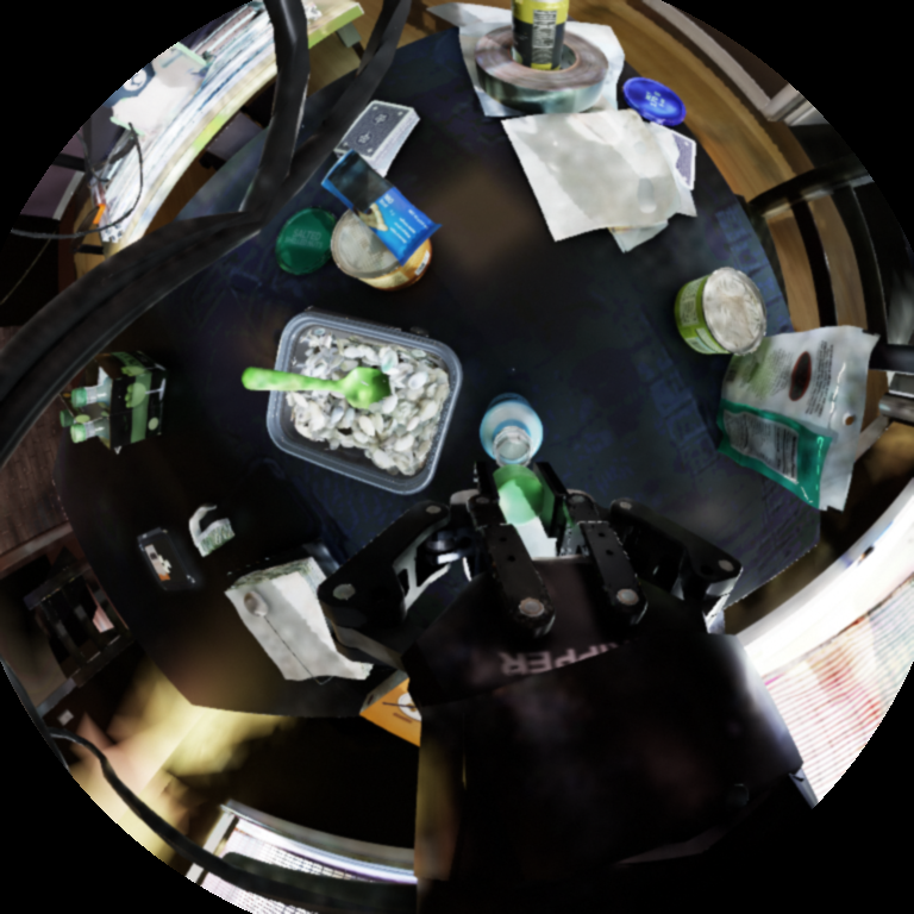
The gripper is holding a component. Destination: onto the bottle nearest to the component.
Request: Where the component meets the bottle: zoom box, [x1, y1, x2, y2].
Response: [420, 410, 550, 540]
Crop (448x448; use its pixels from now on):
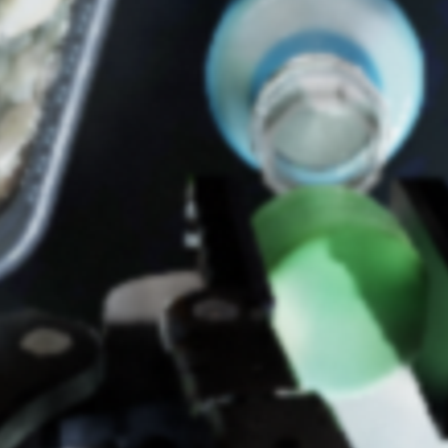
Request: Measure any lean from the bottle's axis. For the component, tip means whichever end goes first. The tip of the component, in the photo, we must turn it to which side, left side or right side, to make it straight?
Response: right
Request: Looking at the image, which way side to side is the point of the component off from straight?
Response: Left
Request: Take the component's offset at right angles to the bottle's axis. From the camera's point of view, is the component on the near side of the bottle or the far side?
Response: The far side.
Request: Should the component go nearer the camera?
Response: Yes
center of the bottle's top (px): (322, 157)
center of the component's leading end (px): (317, 266)
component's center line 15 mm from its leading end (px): (337, 306)
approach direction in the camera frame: [0.14, -0.26, 0.96]
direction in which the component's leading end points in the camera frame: [-0.03, -0.27, 0.96]
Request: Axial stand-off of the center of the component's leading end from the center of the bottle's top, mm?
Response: Can't tell exactly from nearly end-on: probably 17 to 38 mm. A look from the side would settle it.
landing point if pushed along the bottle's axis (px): (315, 206)
